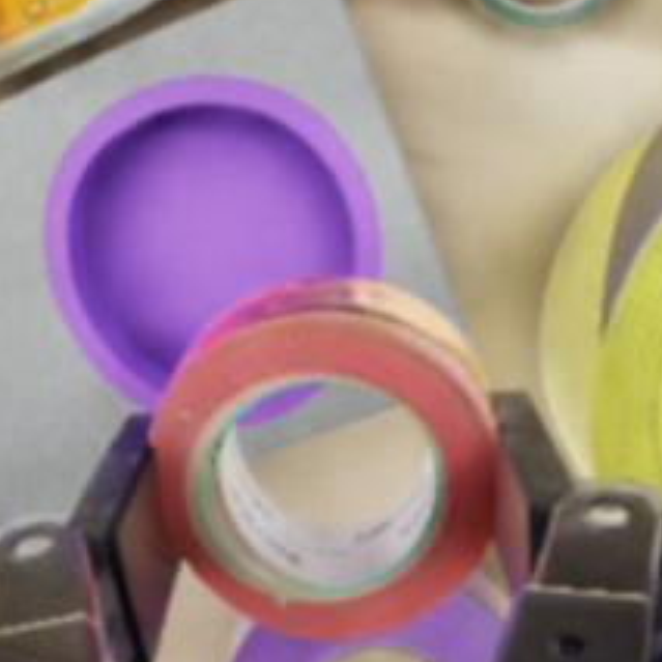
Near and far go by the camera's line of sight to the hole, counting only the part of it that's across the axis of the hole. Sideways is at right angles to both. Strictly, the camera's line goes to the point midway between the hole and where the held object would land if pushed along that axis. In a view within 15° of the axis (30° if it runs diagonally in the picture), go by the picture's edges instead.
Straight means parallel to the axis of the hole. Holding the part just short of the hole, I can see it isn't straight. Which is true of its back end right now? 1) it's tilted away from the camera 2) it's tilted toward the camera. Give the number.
1
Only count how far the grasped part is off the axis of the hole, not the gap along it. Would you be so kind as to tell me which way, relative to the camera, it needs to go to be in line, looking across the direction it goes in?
Toward the camera
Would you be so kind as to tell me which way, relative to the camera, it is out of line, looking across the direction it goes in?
Away from the camera
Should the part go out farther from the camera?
No
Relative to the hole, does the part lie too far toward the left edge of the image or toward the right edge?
It lies too far toward the right edge.
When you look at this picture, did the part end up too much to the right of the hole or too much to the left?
right
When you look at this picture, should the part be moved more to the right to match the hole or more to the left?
left
